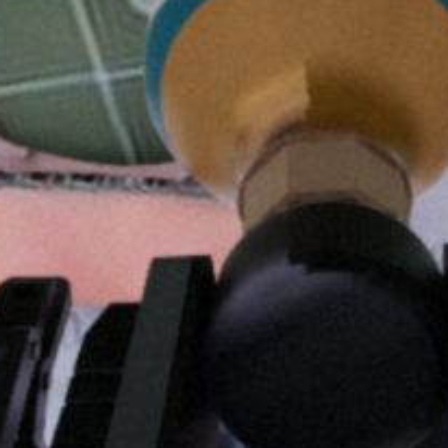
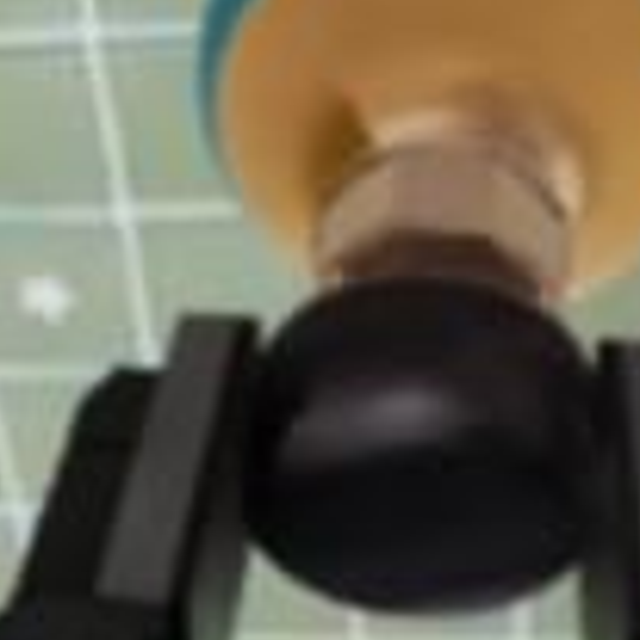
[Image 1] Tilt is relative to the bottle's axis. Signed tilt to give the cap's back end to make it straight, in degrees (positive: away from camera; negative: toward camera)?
+13°
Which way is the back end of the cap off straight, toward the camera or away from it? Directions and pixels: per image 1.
Toward the camera, by 13°.
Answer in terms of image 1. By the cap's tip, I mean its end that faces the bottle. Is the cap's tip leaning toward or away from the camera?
It's leaning away from the camera.
